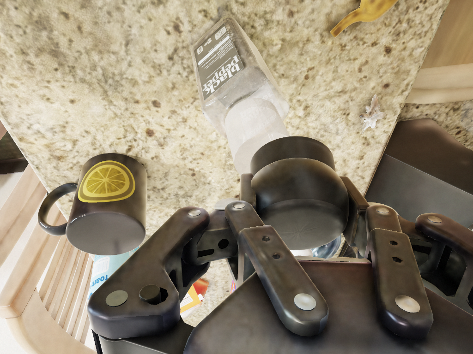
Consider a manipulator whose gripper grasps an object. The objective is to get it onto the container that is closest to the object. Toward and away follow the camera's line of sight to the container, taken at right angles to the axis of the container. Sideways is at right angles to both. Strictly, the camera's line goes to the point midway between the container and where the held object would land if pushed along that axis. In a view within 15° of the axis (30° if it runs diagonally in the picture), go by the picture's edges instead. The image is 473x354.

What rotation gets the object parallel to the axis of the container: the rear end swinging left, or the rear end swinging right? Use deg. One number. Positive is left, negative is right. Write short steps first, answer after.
Leading end at [291, 166]
30 mm back along its center line: [295, 209]
If it were straight, that would be at [308, 205]
The difference has a component of 13.6 px left
At about 1.97 px/mm, that's 13.6 / 1.97 = 6.9 mm
Its rear end leans asin(6.9 / 30) = 13° that way, so its leading end points right
Answer: -13
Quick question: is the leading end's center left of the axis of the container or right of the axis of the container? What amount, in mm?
right, 12.7 mm
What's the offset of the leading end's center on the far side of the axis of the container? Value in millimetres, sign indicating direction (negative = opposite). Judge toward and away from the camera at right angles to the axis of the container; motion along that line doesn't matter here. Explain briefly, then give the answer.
Leading end at [291, 166], container at [265, 158]
Gap along the axis ≈ 23.7 mm
Pushed straight on, it lands at [279, 141]
Its miss has a component of 9.8 px closer to the camera
Scale that way ≈ 1.13 px/mm
Offset = 9.8 / 1.13 = 8.7 mm
Answer: -8.7
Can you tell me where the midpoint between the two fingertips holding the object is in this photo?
[290, 187]
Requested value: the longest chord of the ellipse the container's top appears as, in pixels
64 px
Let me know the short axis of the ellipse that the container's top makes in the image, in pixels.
46 px
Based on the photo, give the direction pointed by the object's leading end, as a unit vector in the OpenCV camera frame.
[0.03, -0.76, 0.65]
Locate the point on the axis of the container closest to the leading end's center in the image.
[274, 183]
